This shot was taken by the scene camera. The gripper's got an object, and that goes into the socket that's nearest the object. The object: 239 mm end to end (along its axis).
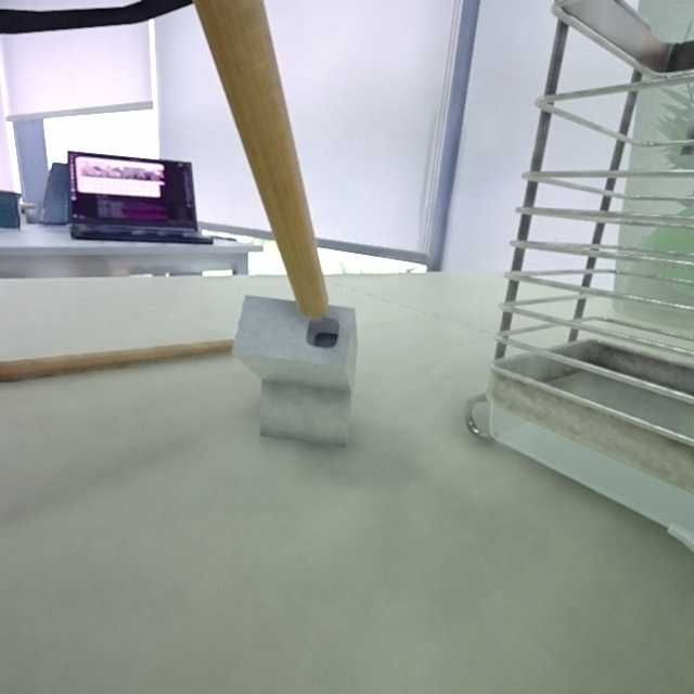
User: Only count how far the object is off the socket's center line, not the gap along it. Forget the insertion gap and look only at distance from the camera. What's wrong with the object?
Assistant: Too far from the camera.
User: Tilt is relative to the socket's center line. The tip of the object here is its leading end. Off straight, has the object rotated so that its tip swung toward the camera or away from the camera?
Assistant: Toward the camera
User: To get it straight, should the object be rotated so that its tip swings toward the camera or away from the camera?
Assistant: Away from the camera
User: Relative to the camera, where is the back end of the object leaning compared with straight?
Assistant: Away from the camera
